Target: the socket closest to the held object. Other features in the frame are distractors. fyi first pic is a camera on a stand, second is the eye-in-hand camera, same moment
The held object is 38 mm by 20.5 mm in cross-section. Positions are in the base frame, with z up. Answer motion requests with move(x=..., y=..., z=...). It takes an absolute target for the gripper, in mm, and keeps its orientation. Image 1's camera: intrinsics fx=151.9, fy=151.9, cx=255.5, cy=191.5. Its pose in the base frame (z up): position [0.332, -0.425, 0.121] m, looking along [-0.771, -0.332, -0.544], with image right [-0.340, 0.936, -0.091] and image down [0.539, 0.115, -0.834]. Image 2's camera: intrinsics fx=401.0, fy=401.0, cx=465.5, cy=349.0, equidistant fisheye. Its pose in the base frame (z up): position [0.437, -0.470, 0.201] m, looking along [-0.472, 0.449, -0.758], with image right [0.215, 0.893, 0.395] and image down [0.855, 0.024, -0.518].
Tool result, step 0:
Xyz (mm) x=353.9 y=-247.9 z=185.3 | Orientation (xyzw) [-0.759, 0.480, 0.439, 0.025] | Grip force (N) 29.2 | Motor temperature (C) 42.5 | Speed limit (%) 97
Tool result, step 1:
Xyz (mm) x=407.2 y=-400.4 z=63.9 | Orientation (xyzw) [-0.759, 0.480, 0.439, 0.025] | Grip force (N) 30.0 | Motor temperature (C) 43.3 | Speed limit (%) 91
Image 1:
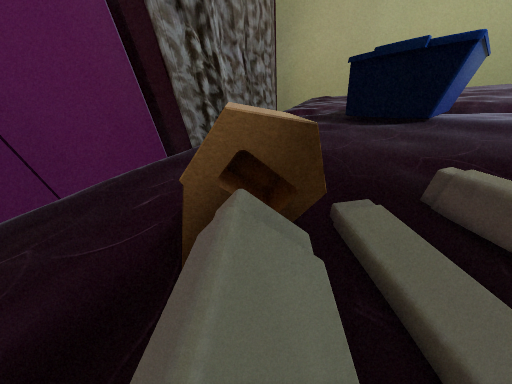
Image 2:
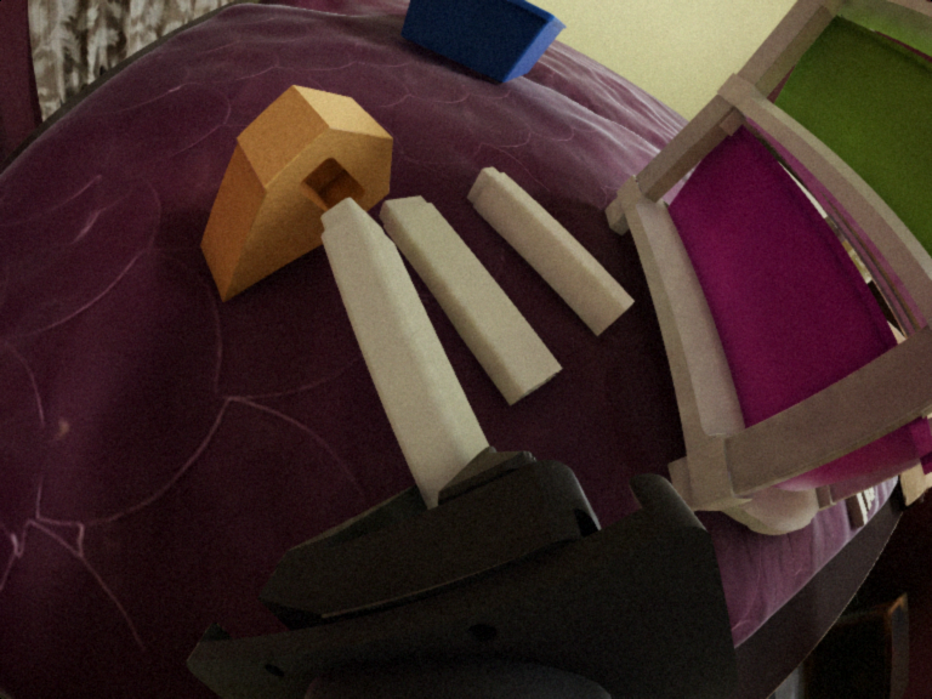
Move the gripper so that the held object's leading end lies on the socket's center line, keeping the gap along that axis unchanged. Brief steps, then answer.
Now at x=407.2 y=-400.4 z=63.9
Move by x=-1.0 y=1.9 z=0.7
x: 407.2 - 1.0 = 406.2
y: -400.4 + 1.9 = -398.5
z: 63.9 + 0.7 = 64.6
Answer: move(x=406.2, y=-398.5, z=64.6)
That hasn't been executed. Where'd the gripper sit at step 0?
x=353.9 y=-247.9 z=185.3
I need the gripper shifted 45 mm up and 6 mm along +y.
move(x=407.2, y=-394.4, z=108.9)
